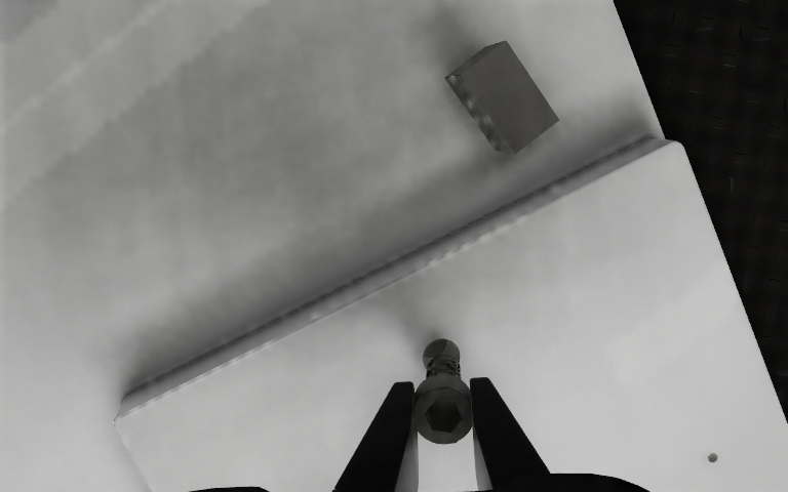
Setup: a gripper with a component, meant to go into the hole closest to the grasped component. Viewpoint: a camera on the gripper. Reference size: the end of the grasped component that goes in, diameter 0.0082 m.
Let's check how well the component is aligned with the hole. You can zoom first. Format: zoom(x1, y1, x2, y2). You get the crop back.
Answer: zoom(400, 310, 530, 440)
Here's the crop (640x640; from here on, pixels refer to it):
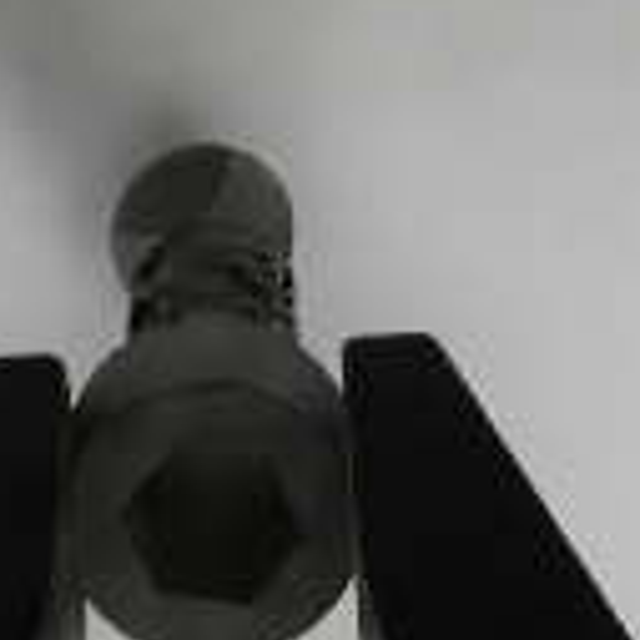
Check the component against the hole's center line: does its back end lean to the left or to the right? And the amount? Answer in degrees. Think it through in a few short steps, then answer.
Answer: Leading end at (213, 297)
20 mm back along its center line: (212, 450)
If it were straight, that would be at (312, 440)
The difference has a component of 97.7 px to the left
At about 22.3 px/mm, that's 97.7 / 22.3 = 4.4 mm
Its back end leans asin(4.4 / 20) = 13° that way, so its leading end points to the right
Answer: left, 13 degrees
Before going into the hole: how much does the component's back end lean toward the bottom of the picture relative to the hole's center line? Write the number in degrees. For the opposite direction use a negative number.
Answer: 1
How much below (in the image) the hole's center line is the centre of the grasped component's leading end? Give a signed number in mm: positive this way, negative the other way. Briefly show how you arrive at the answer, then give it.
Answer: Leading end at (213, 297), hole at (202, 234)
Gap along the axis ≈ 1.1 mm
Pushed straight in, it lands at (209, 291)
Its miss has a component of 57.0 px toward the bottom of the picture
Scale that way ≈ 19.66 px/mm
Offset = 57.0 / 19.66 = 2.9 mm
Answer: 2.9
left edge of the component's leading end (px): (128, 295)
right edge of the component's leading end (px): (299, 300)
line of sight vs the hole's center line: 21 degrees
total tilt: 13 degrees
